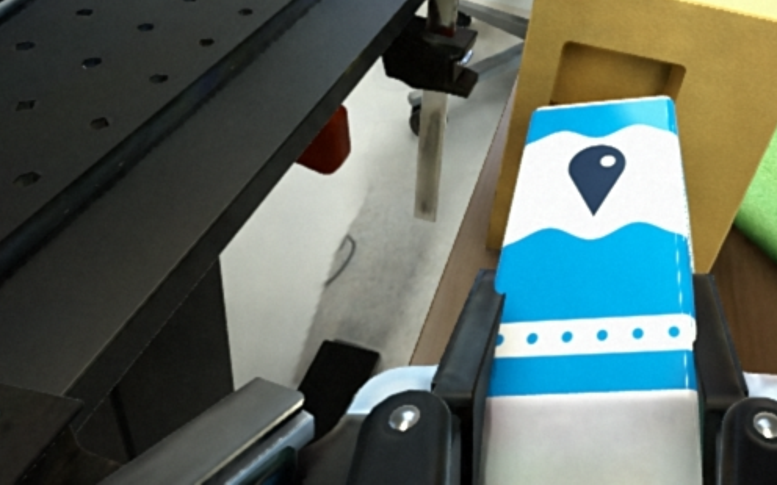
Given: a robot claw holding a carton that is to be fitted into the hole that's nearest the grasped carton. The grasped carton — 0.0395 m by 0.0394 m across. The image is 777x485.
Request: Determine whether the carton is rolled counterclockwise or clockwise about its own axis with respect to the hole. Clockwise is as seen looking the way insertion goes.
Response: Counterclockwise
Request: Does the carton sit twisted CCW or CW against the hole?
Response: It sits twisted 22° CCW.
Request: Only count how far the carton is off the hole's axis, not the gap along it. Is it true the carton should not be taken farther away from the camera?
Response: No
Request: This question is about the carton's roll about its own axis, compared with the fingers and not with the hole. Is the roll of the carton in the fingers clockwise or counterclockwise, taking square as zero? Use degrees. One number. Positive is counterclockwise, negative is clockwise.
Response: 10
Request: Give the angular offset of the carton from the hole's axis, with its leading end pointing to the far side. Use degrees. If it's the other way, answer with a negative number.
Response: 0
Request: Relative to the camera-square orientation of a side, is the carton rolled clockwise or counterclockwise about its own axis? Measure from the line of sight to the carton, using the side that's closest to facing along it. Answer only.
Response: Counterclockwise
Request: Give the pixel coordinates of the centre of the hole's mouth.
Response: [612, 102]
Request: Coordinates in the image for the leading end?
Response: [611, 151]
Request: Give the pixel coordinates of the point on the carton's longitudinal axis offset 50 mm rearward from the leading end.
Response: [604, 317]
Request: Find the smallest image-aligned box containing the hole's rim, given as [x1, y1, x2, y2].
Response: [541, 39, 688, 159]
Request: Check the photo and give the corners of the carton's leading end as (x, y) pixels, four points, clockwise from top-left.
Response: [532, 105], [670, 91], [684, 194], [559, 205]
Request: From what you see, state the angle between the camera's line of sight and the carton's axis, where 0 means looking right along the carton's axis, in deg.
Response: 43°
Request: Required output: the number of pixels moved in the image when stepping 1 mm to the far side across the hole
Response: 2.4
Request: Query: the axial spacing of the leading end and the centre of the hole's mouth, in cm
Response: 2.45 cm
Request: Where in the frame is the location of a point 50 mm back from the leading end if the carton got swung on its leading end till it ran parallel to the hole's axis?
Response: [605, 317]
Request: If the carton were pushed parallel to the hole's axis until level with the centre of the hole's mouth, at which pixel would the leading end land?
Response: [613, 98]
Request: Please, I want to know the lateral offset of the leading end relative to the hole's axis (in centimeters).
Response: 0.17 cm
